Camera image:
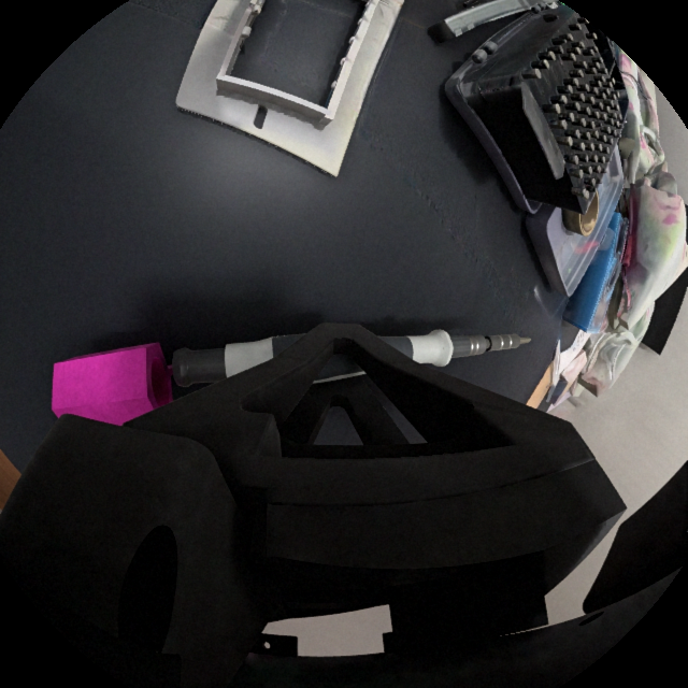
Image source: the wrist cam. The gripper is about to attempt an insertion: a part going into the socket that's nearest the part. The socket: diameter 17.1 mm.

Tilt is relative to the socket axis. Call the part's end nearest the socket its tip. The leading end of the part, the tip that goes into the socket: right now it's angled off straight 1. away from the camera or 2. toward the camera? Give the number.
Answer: 1

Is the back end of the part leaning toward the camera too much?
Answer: Yes
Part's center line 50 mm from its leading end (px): [319, 357]
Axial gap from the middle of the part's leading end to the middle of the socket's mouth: 4.9 mm

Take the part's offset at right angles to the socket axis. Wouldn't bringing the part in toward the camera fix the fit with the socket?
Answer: Yes

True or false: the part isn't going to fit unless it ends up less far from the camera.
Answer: True
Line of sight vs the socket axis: 72°
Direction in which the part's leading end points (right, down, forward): [-0.96, 0.07, -0.26]

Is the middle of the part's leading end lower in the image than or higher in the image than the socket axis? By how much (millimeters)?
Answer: Higher, 4.5 mm
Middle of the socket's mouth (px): [160, 383]
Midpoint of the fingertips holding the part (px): [338, 350]

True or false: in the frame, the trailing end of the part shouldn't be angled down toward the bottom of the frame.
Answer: True
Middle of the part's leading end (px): [177, 367]
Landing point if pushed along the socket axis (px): [164, 369]
